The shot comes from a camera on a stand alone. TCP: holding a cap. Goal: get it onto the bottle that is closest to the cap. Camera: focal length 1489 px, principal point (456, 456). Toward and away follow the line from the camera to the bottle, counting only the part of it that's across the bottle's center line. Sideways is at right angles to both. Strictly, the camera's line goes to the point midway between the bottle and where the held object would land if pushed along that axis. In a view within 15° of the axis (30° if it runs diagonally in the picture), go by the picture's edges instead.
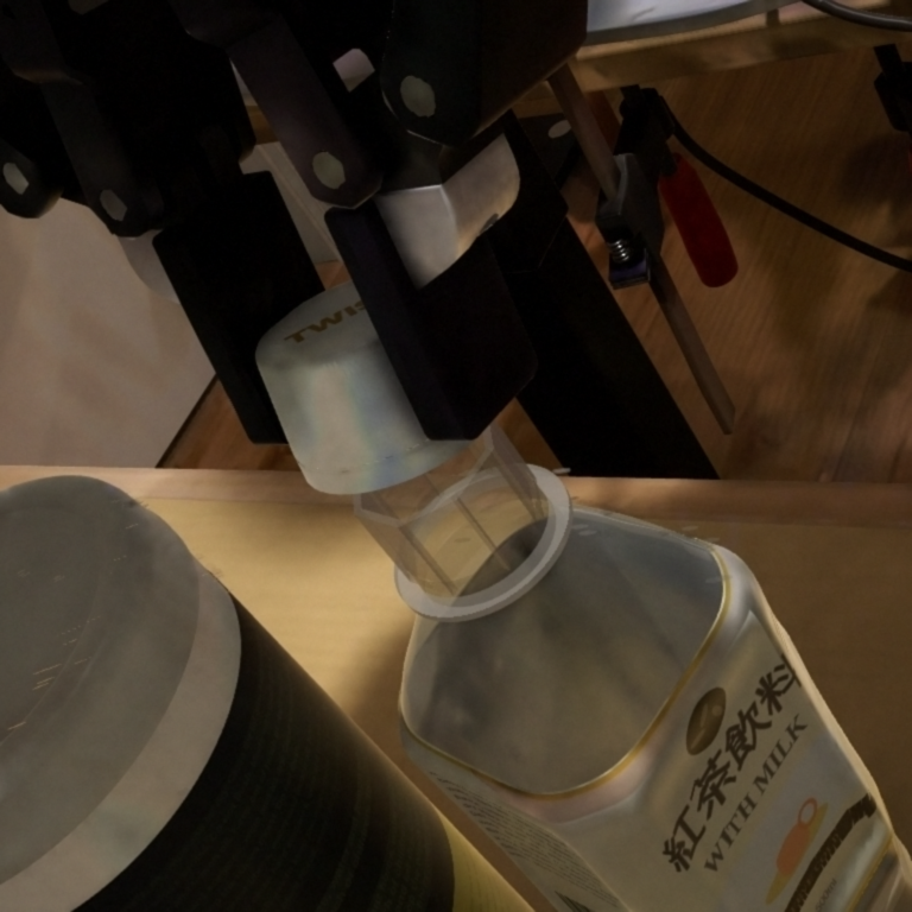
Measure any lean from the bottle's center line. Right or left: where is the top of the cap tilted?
right
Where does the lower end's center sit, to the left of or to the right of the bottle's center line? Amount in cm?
0.0 cm
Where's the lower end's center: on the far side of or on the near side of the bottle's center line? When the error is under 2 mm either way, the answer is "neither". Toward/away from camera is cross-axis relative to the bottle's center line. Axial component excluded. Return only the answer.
neither
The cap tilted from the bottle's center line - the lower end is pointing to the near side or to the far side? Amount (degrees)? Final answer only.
10 deg to the near side
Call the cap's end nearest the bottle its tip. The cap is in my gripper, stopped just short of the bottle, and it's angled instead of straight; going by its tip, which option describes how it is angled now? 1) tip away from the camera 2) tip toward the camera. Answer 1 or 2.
2
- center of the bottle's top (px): (420, 460)
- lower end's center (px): (400, 434)
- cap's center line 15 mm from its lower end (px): (363, 351)
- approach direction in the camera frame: [0.47, 0.64, 0.61]
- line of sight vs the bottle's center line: 53 deg
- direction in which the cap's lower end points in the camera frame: [0.36, 0.82, 0.44]
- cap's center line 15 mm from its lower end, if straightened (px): (350, 369)
